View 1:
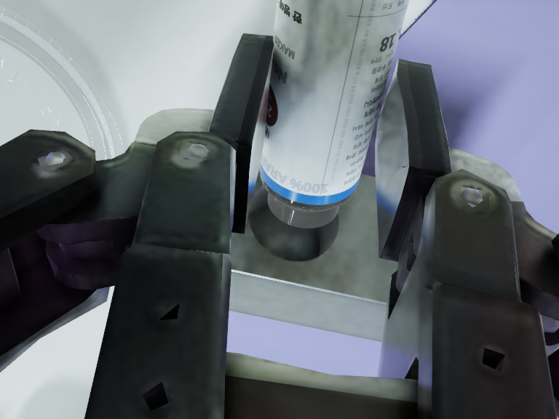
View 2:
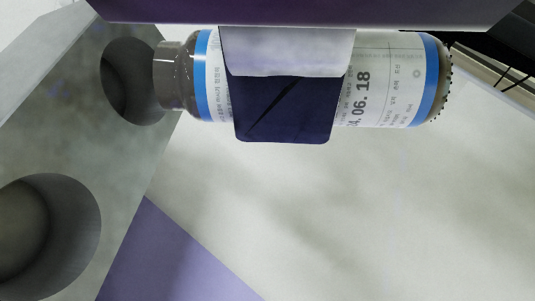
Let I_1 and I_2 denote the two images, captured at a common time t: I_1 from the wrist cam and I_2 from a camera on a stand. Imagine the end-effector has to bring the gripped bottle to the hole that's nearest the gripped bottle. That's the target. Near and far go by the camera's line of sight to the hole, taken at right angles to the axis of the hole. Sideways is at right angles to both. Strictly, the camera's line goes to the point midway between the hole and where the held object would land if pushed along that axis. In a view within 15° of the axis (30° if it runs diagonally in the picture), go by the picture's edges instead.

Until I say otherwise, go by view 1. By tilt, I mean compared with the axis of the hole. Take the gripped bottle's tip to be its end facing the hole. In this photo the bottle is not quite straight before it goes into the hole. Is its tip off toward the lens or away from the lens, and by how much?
Toward the lens, 17°

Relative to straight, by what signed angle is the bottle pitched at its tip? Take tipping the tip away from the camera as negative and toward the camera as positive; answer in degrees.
+17°

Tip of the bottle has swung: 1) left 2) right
2

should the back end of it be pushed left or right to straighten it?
right
